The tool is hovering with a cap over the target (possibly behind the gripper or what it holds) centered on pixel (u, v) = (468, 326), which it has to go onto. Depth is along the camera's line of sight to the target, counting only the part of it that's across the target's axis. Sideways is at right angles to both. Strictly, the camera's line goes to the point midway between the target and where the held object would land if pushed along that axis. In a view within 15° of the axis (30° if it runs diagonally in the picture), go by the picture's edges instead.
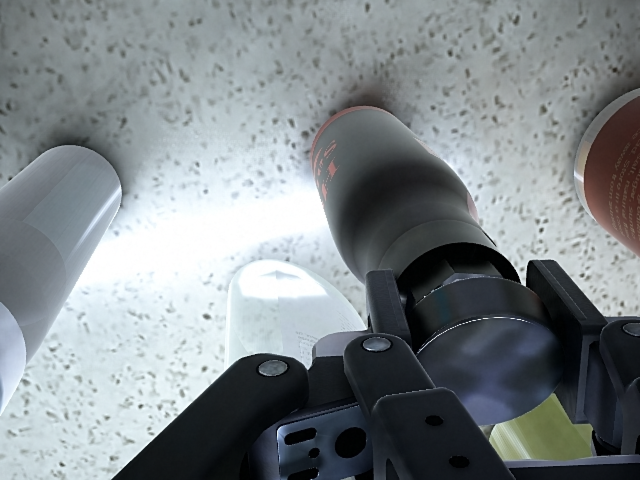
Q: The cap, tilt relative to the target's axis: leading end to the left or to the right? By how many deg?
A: right, 11 degrees
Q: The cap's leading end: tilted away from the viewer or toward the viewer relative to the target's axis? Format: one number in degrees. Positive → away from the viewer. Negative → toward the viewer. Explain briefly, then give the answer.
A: Leading end at [473, 333]
10 mm back along its center line: [483, 366]
If it were straight, that would be at [488, 356]
The difference has a component of 6.9 px away from the viewer
At about 4.12 px/mm, that's 6.9 / 4.12 = 1.7 mm
Its back end leans asin(1.7 / 10) = 10° that way, so its leading end points toward the viewer
Final answer: -10
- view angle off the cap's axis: 44 degrees
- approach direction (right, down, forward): [-0.09, -0.35, 0.93]
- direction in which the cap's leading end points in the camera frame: [-0.02, -0.57, 0.82]
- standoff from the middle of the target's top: 3.9 mm
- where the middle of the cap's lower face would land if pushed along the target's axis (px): [468, 325]
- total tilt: 15 degrees
